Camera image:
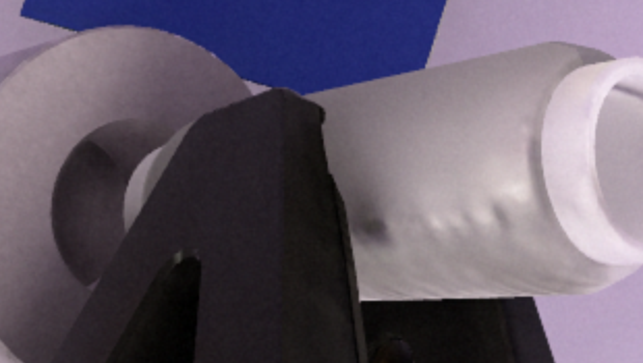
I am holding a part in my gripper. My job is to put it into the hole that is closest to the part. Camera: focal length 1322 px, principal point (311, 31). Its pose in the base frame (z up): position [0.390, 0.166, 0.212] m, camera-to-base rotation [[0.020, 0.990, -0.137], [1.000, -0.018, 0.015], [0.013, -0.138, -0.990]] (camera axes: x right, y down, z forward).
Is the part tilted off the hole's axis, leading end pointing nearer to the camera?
yes

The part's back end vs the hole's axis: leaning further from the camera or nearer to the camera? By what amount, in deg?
6 degrees further

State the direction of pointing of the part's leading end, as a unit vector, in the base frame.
[0.05, -0.62, -0.78]

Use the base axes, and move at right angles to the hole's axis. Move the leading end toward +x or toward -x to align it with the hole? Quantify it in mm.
0.5 mm -x

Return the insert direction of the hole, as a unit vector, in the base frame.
[0.00, -0.54, -0.84]

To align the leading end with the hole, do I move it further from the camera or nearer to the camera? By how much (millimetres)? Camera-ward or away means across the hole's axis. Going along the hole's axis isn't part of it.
0.4 mm further

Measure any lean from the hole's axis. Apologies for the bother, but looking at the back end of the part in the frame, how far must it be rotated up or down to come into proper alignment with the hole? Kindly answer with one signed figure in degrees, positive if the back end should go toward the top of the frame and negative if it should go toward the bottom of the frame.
-3°

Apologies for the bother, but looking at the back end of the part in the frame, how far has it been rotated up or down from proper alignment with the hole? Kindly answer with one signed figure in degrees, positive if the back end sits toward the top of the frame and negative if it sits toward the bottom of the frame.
+3°
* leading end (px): (182, 213)
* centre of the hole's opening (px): (136, 210)
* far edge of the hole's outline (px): (216, 207)
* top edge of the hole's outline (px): (135, 118)
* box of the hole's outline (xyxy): [50, 118, 216, 303]
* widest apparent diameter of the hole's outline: 185 px
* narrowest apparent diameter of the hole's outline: 164 px
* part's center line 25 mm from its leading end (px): (340, 194)
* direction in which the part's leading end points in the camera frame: [-0.63, 0.17, 0.75]
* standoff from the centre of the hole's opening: 11.3 mm
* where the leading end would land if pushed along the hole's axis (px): (133, 214)
